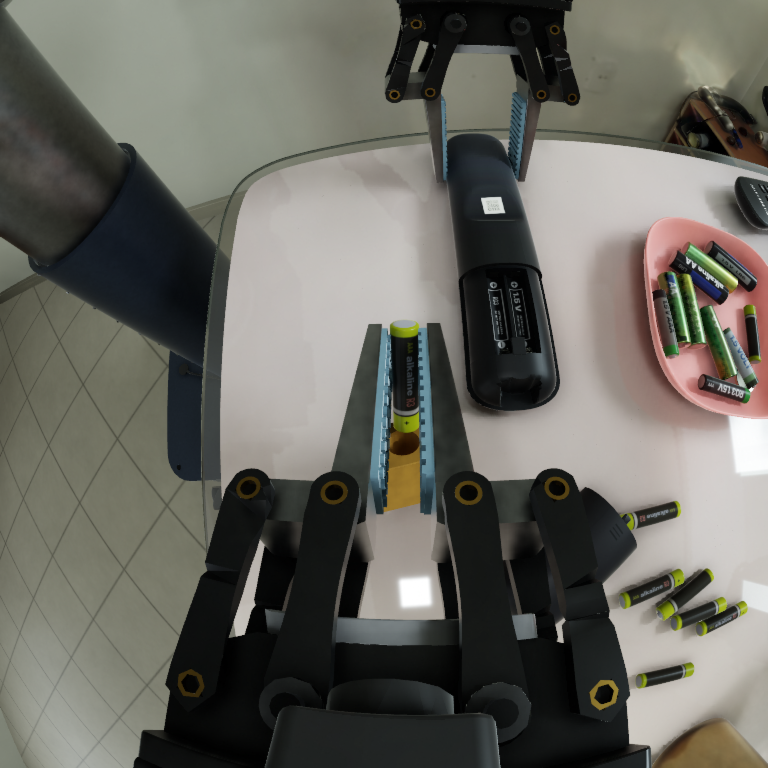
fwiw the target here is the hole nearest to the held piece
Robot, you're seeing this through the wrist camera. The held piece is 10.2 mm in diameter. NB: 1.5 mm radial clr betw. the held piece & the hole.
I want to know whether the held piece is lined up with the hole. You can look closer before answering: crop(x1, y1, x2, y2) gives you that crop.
crop(310, 320, 460, 470)
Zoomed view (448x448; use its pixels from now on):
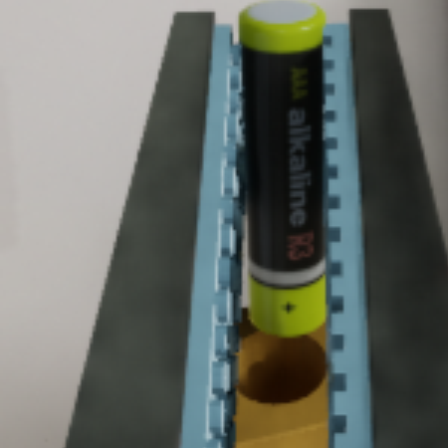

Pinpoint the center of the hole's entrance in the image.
(277, 365)

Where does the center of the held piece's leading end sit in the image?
(288, 323)

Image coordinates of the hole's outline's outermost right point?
(328, 362)

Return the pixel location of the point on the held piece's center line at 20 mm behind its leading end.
(285, 193)

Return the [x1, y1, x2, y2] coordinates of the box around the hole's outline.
[226, 328, 327, 404]

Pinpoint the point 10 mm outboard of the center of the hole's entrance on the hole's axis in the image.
(273, 312)

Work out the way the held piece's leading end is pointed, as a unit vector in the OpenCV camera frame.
[0.04, 0.87, 0.49]

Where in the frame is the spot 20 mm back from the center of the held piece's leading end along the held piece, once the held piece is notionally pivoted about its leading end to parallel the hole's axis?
(281, 210)

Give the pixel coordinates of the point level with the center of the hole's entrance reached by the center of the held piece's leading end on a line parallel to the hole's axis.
(288, 328)

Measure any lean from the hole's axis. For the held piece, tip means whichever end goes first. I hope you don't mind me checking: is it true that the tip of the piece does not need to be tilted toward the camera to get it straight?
Yes

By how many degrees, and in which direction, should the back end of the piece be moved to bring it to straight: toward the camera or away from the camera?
11°, toward the camera

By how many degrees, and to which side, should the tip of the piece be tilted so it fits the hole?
2° to the right

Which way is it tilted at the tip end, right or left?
left

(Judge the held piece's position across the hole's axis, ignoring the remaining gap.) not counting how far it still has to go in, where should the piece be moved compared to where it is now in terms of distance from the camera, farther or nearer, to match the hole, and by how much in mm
nearer, 7 mm
